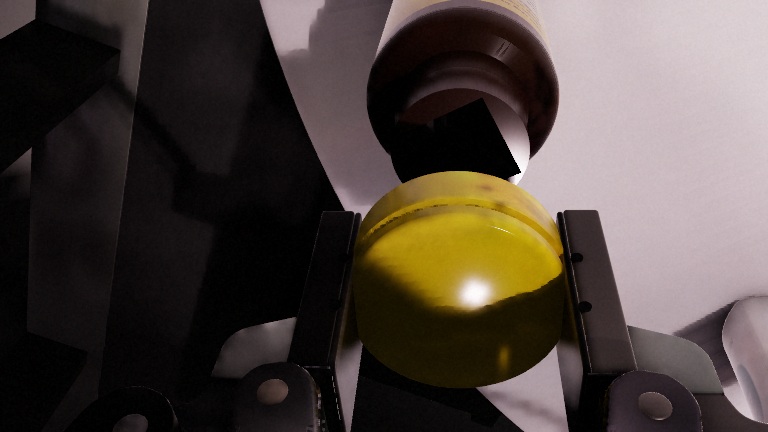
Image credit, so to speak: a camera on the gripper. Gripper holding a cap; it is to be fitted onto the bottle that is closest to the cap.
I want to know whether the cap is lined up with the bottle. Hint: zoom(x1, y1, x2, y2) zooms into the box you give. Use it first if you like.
zoom(280, 0, 670, 390)
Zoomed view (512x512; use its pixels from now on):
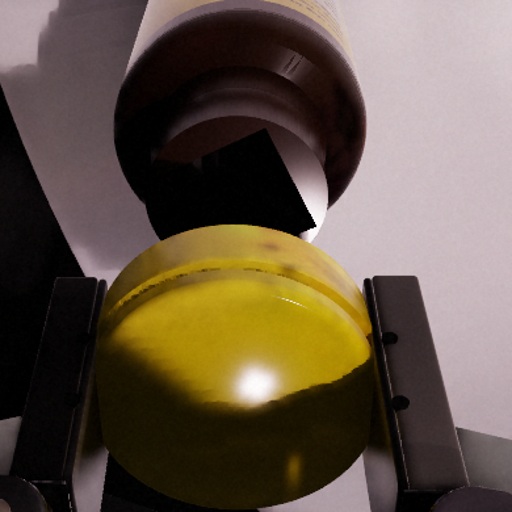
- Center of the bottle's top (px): (235, 200)
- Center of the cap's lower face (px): (232, 345)
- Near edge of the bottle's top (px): (238, 114)
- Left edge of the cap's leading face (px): (96, 340)
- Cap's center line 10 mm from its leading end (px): (232, 388)
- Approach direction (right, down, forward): [0.11, -0.57, 0.82]
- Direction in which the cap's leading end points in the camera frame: [0.09, -0.53, 0.84]
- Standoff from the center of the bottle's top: 34.0 mm
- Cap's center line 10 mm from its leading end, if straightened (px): (230, 391)
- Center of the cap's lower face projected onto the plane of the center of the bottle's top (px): (236, 225)
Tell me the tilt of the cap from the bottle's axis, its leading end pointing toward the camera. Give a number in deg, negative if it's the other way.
-2
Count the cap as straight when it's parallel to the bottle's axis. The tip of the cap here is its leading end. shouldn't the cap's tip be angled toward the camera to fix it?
yes
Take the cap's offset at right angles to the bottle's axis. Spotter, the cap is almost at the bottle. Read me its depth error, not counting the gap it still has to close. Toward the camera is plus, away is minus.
-5.1 mm
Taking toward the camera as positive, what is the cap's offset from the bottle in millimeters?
-5.1 mm
